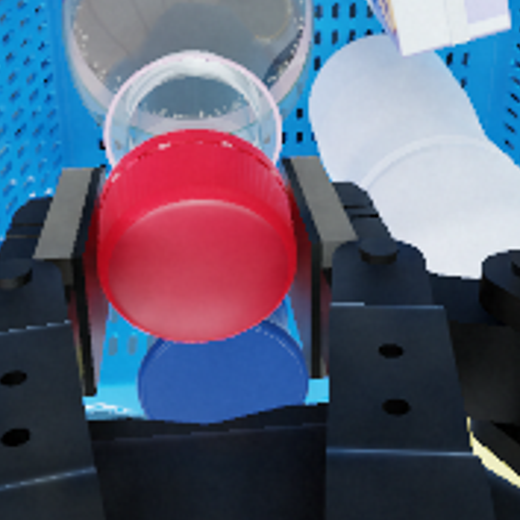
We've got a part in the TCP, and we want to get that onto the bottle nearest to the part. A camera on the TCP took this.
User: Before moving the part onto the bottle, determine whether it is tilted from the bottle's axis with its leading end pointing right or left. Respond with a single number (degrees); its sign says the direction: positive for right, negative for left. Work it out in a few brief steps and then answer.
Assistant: Leading end at (194, 209)
10 mm back along its center line: (197, 246)
If it were straight, that would be at (195, 241)
The difference has a component of 1.6 px right
At about 6.49 px/mm, that's 1.6 / 6.49 = 0.2 mm
Its rear end leans asin(0.2 / 10) = 1° that way, so its leading end points left
Answer: -1
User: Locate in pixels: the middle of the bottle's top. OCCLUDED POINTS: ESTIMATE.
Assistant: (195, 180)
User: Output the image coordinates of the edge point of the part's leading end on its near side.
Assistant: (191, 128)
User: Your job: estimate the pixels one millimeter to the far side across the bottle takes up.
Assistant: 5.2
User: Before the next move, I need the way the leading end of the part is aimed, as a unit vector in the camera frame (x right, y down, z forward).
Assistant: [-0.12, -0.53, 0.84]
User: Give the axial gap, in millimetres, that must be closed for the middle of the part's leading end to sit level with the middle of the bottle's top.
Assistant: 7.7 mm
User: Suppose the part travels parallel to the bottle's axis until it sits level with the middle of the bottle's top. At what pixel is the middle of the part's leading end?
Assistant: (193, 186)
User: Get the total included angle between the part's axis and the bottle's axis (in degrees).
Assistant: 5
